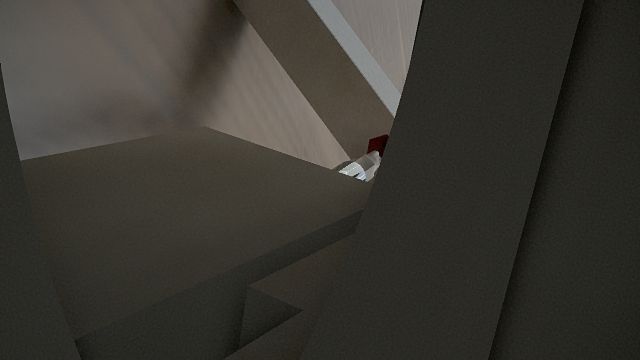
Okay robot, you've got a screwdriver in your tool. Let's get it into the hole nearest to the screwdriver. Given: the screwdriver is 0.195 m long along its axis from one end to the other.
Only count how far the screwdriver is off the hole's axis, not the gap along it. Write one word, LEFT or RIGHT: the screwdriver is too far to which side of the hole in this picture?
RIGHT
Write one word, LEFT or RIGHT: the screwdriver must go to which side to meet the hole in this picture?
LEFT
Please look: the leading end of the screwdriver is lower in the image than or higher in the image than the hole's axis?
higher
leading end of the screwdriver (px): (377, 157)
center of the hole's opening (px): (383, 152)
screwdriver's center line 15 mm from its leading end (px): (361, 168)
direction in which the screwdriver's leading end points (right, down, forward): [0.36, -0.24, 0.90]
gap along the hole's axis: 1.13 cm
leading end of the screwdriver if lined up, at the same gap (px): (372, 160)
